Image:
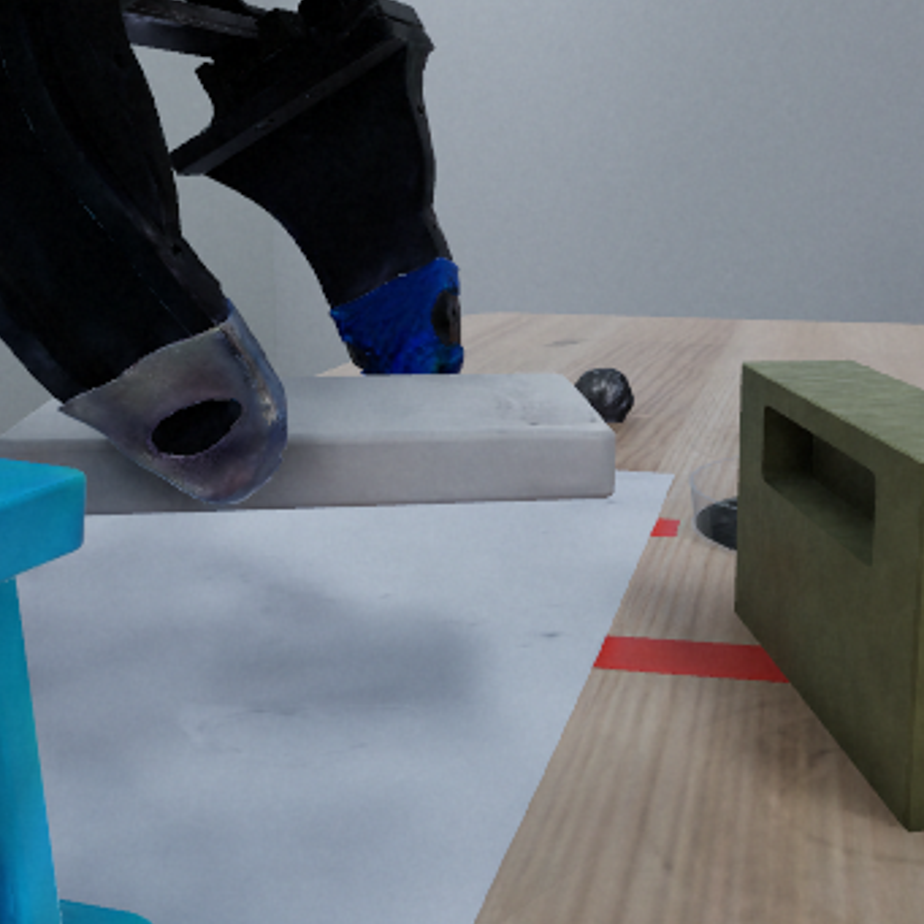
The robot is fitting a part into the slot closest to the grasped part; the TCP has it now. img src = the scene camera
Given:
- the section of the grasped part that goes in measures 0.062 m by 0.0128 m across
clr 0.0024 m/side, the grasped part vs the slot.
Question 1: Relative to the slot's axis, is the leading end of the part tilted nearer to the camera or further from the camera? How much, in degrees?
further, 0.4°

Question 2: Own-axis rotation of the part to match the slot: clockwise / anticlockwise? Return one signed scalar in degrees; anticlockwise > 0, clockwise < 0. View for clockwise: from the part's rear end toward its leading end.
+0.1

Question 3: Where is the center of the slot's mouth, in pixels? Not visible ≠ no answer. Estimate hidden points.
(811, 476)

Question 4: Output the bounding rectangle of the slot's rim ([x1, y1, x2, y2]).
[761, 402, 876, 570]

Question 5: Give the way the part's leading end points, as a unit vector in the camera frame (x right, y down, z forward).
[0.98, -0.01, 0.18]

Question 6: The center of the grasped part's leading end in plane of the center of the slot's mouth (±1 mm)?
no

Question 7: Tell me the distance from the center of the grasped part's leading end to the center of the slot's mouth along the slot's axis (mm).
44.3 mm

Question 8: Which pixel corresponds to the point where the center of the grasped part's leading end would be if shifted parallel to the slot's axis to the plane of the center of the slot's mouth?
(805, 423)

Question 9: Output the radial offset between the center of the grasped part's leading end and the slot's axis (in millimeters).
11.0 mm
